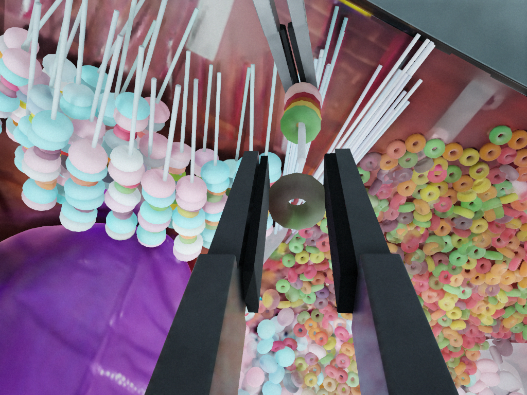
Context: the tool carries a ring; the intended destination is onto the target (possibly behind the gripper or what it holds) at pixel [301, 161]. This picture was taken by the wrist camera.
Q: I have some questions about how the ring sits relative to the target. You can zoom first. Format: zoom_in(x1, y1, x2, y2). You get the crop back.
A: zoom_in(230, 110, 360, 240)
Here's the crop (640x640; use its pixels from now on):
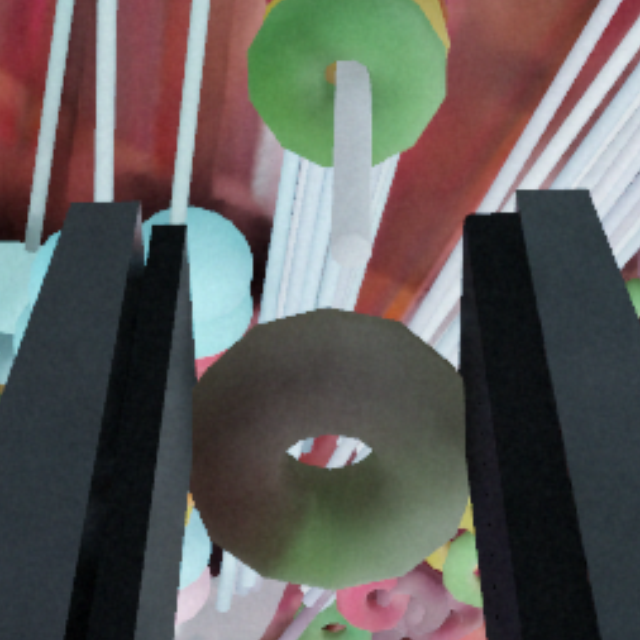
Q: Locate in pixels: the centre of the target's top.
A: [352, 252]
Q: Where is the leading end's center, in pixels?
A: [329, 415]
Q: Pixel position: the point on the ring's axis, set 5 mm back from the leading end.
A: [330, 463]
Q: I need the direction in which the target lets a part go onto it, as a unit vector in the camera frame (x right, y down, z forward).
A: [0.08, -0.58, 0.81]
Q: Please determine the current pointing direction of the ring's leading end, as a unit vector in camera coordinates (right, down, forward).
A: [0.07, -0.58, 0.81]
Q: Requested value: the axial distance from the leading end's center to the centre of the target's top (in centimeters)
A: 2.91 cm
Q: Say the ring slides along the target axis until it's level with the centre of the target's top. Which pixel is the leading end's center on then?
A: [330, 193]
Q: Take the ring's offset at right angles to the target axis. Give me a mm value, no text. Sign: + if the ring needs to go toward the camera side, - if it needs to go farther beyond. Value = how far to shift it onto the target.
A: -5.1
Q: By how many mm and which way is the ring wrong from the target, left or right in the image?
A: 1.6 mm left
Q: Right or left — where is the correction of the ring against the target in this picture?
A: Right
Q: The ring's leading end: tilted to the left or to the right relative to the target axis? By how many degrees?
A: Left, 1 deg
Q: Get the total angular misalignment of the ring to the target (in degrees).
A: 1 deg
